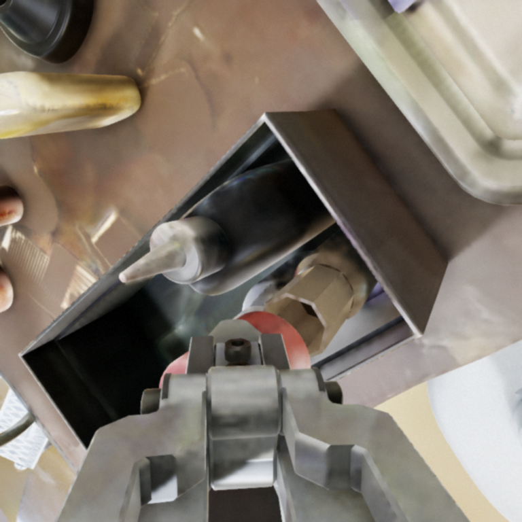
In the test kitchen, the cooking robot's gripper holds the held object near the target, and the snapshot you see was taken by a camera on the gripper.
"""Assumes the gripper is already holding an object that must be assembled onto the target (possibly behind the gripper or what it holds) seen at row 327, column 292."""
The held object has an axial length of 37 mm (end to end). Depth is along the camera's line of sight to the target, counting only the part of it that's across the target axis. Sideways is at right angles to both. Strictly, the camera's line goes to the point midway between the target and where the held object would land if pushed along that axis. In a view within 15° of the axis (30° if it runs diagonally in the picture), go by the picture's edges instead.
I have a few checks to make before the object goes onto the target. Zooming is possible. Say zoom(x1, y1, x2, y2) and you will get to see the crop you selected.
zoom(180, 260, 370, 450)
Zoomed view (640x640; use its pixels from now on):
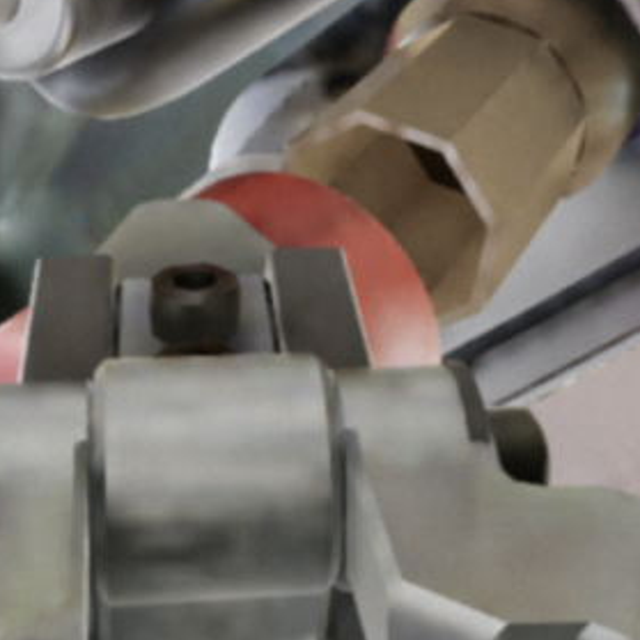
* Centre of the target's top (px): (380, 228)
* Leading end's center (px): (295, 321)
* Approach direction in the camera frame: [0.43, -0.30, 0.85]
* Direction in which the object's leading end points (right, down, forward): [0.50, -0.23, 0.84]
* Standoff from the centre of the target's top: 17 mm
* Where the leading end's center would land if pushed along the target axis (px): (361, 248)
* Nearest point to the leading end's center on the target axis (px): (316, 300)

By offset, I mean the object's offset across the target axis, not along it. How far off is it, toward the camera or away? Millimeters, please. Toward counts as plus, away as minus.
-4 mm

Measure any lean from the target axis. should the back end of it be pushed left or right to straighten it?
right
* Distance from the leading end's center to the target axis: 4 mm
